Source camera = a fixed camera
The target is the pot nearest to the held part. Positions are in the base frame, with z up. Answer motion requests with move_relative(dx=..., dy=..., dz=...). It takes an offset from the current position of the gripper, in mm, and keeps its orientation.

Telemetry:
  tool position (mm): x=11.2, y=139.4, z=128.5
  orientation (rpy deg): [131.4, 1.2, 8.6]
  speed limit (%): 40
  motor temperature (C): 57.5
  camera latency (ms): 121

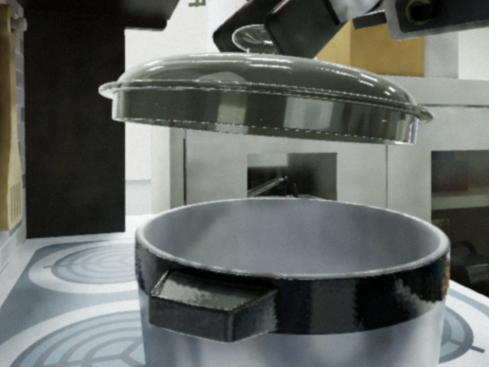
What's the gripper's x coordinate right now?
11.2 mm
